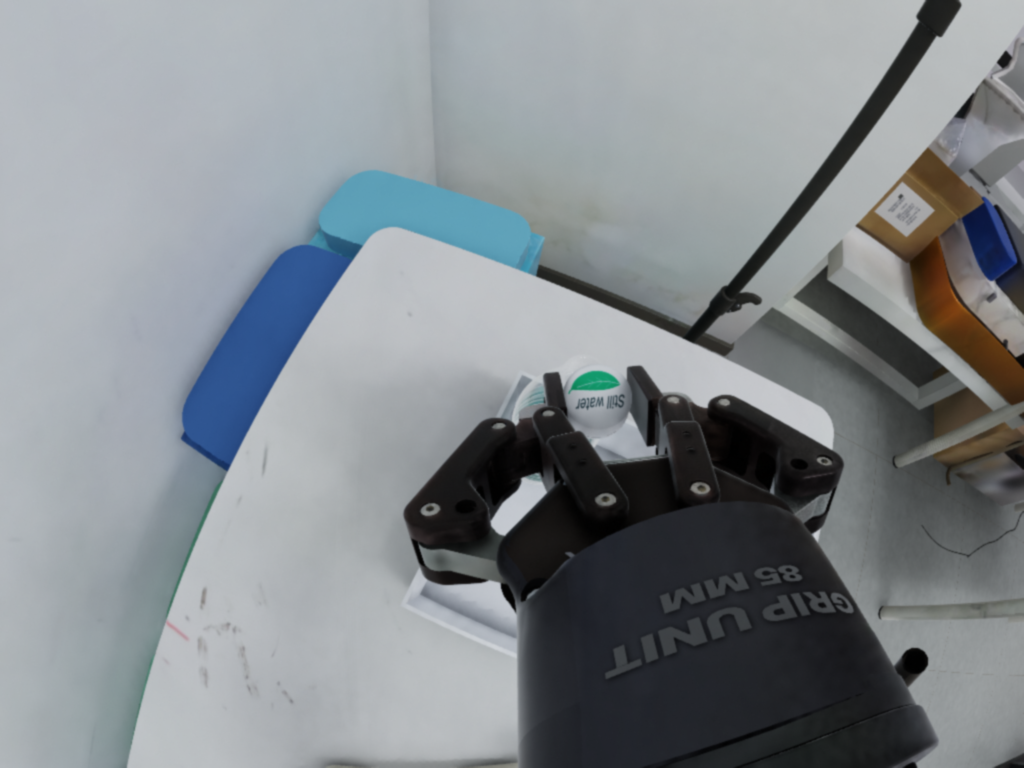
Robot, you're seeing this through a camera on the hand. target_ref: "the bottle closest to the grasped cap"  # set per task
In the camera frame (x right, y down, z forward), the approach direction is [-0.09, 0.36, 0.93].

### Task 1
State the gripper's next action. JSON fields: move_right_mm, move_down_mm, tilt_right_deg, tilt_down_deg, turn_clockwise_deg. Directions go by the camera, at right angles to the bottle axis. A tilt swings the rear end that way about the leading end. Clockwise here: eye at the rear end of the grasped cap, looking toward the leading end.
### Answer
{"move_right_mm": -1.5, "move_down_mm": -18.4, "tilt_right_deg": 10, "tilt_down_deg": 1, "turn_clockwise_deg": 0}
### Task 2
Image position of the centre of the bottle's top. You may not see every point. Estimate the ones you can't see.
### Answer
(585, 376)
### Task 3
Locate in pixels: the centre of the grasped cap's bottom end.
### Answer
(594, 406)
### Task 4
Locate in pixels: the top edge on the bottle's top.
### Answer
(583, 353)
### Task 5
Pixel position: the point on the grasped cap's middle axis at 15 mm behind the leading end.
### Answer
(597, 395)
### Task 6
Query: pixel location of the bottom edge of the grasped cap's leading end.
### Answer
(596, 439)
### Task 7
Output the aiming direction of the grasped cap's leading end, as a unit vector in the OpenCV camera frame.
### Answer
[0.08, 0.37, 0.93]
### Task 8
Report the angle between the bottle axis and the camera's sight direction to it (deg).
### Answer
26 degrees
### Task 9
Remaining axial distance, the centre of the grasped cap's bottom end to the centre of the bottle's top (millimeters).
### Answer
8.2 mm
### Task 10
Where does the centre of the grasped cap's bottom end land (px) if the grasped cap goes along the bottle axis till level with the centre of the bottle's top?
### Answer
(590, 411)
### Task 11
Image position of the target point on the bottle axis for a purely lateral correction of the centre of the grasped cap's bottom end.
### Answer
(589, 370)
